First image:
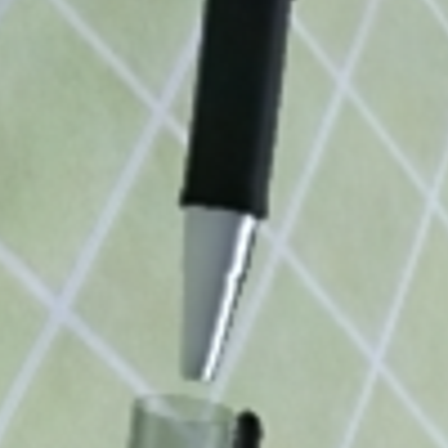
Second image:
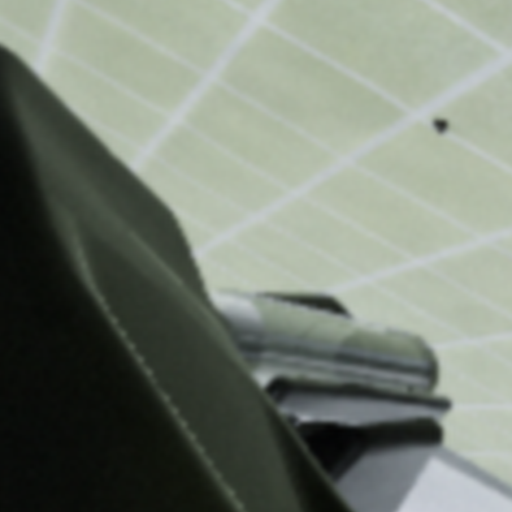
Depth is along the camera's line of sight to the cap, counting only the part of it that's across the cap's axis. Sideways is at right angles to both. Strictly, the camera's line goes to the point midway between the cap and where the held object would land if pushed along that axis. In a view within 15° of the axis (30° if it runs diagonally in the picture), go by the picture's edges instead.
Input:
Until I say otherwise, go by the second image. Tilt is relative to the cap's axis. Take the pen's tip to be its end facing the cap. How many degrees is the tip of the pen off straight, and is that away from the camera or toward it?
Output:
10°, away from the camera
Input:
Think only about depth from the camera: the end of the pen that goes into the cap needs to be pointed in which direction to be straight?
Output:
Toward the camera
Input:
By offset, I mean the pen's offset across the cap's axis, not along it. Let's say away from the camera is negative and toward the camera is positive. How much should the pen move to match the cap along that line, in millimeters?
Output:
-2 mm
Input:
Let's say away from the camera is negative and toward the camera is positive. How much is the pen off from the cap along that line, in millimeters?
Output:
+2 mm
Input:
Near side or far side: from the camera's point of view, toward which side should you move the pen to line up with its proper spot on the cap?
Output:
Far side
